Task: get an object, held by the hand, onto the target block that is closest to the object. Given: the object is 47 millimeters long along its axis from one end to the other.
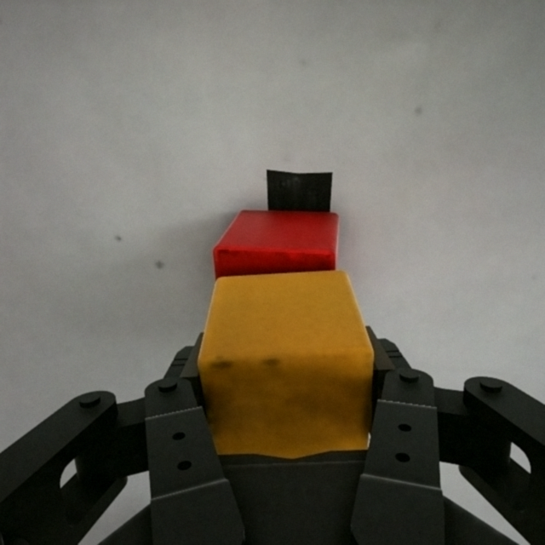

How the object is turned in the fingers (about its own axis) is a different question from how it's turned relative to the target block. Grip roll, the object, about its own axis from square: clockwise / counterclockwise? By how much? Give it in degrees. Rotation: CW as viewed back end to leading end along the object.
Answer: 1 degree counterclockwise
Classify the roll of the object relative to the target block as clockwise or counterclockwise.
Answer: Counterclockwise
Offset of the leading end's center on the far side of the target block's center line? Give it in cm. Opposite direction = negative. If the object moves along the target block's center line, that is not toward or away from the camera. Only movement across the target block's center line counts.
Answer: 0.33
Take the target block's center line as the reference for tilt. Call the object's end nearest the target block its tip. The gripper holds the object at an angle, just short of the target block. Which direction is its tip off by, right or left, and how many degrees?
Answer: Left, 10 degrees
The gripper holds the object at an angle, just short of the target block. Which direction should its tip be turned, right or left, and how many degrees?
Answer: Right, 10 degrees
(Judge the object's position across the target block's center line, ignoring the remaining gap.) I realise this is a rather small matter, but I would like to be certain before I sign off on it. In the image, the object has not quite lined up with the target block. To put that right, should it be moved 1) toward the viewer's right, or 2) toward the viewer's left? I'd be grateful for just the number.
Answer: 2
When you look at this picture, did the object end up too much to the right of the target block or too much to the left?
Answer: right
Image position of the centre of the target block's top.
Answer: [273, 306]
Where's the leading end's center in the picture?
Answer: [284, 325]
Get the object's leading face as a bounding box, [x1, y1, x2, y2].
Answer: [216, 267, 346, 375]
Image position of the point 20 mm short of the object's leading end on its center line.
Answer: [285, 359]
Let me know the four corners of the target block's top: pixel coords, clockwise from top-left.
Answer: [211, 248], [335, 254], [330, 358], [221, 350]
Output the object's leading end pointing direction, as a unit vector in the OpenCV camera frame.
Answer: [-0.01, -0.47, 0.88]
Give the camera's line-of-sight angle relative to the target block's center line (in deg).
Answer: 33
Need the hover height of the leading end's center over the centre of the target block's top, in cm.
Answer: 0.57
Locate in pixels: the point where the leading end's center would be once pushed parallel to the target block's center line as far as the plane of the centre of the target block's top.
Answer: [286, 317]
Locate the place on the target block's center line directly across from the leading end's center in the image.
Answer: [270, 314]
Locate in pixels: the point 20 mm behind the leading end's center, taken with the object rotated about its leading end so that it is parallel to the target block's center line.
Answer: [275, 357]
